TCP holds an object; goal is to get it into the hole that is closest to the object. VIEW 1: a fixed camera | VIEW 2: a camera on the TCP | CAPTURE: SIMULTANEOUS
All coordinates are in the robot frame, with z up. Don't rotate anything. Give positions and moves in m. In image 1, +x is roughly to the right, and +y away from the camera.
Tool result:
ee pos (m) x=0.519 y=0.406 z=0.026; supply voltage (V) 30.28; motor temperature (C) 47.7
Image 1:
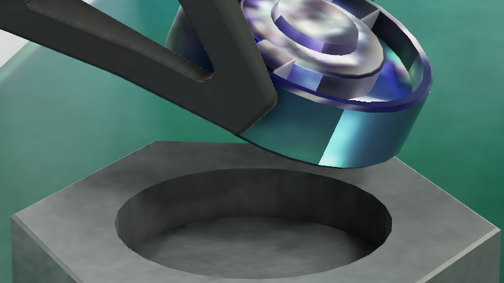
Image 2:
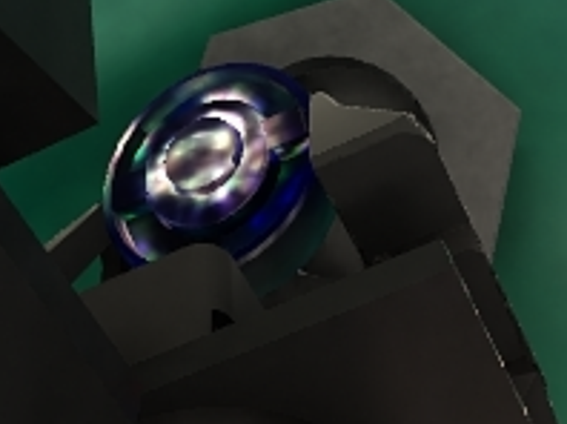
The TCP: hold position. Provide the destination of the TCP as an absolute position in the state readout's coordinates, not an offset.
x=0.519 y=0.406 z=0.026
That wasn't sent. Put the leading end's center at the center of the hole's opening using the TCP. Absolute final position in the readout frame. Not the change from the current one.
x=0.514 y=0.381 z=0.002
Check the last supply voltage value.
30.28 V
